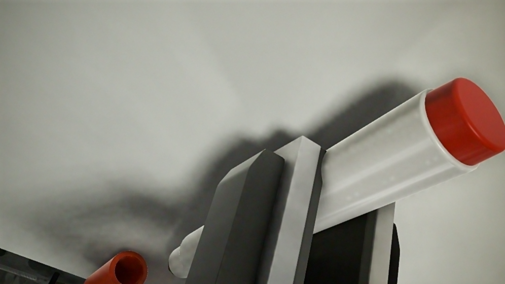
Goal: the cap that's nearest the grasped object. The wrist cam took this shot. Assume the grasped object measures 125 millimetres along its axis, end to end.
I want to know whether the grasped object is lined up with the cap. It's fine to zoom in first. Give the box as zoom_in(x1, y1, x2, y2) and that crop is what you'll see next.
zoom_in(70, 154, 200, 284)
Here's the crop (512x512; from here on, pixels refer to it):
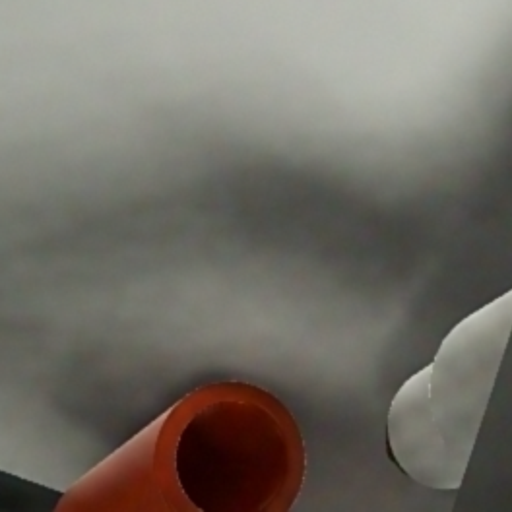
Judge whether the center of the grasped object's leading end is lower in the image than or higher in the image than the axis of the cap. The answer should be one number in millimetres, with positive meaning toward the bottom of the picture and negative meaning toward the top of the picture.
6.9
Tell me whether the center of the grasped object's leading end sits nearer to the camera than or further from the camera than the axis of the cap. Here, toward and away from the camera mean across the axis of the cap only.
Further
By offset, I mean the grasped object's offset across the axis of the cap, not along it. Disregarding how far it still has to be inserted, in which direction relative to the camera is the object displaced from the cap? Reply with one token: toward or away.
away
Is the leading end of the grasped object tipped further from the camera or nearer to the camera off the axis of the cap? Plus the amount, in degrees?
Further, 7°
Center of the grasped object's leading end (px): (392, 453)
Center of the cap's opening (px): (234, 458)
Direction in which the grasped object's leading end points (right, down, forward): [-0.54, 0.43, 0.73]
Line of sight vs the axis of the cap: 26°
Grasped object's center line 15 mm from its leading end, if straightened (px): (471, 414)
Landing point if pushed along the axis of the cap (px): (304, 496)
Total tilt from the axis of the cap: 7°
